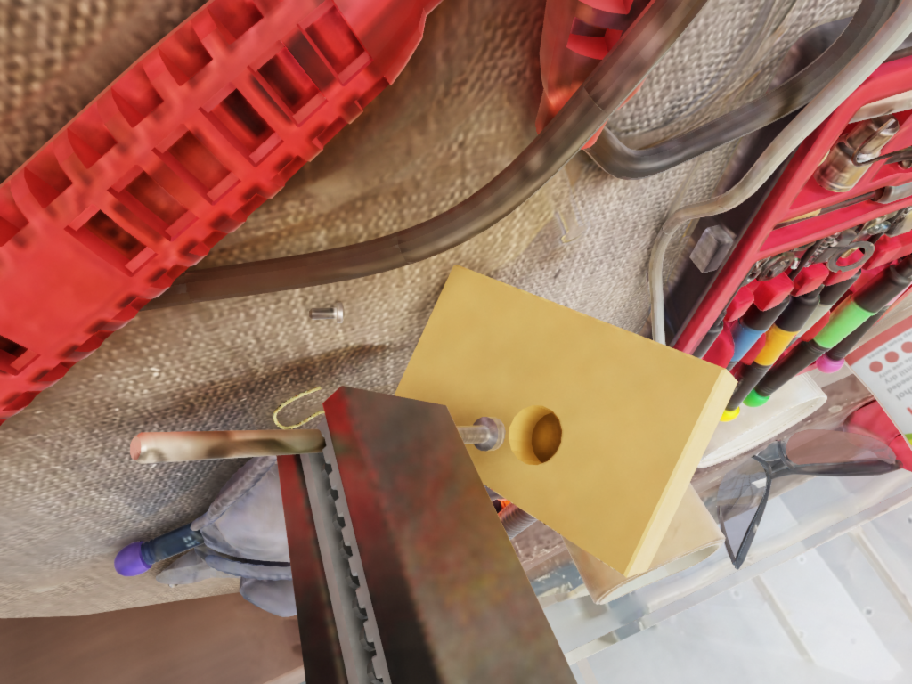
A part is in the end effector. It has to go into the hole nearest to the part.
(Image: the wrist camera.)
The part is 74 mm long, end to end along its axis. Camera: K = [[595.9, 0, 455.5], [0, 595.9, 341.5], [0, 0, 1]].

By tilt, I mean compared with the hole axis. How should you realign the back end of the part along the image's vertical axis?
Tilt it up
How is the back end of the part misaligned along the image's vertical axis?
Tilted down
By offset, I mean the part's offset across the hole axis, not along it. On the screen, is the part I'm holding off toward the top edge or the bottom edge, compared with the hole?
bottom
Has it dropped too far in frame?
Yes
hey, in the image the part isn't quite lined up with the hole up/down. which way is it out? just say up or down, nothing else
down
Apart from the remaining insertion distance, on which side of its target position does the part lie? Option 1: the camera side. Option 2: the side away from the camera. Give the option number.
2
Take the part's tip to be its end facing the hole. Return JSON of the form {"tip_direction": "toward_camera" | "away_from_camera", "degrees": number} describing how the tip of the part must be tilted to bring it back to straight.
{"tip_direction": "away_from_camera", "degrees": 4}
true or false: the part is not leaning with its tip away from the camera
true
